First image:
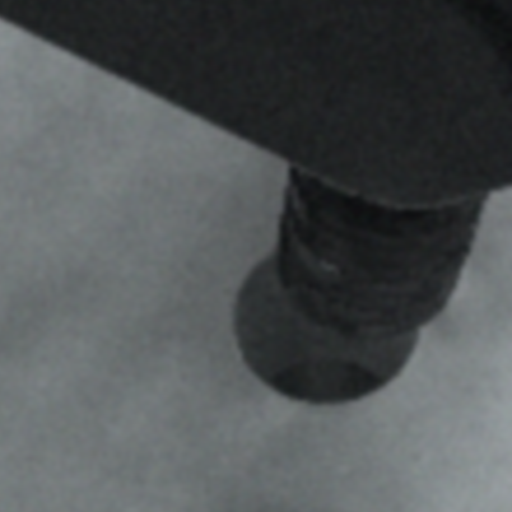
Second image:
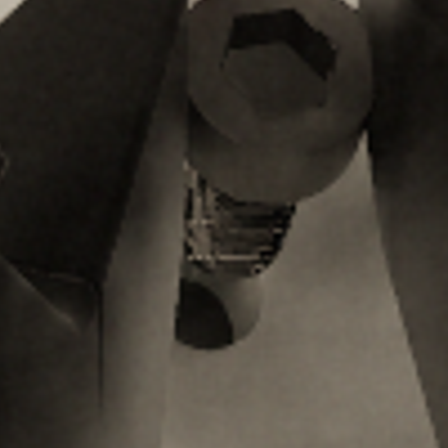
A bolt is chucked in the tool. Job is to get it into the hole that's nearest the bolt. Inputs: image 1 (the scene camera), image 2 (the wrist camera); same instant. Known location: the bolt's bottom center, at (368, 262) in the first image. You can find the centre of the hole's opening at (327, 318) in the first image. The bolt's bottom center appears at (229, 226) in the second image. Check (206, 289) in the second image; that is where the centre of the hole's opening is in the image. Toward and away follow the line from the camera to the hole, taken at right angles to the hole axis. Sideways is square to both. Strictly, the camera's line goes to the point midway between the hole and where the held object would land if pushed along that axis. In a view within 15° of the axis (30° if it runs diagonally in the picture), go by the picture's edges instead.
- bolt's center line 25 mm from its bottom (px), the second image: (272, 82)
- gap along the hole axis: 8.9 mm
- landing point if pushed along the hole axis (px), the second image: (210, 259)
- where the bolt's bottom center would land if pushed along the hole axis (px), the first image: (362, 349)
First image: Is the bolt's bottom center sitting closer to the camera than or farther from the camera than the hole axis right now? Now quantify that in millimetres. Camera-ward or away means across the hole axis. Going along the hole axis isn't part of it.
closer, 1.6 mm
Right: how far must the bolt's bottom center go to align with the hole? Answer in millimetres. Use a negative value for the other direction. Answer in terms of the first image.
-1.8
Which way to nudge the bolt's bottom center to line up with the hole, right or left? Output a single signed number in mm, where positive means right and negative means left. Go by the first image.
-1.8
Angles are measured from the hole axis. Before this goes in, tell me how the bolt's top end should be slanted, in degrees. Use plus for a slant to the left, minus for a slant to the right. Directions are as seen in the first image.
+5°
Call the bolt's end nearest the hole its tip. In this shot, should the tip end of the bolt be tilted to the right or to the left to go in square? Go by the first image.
It should be tilted to the right.
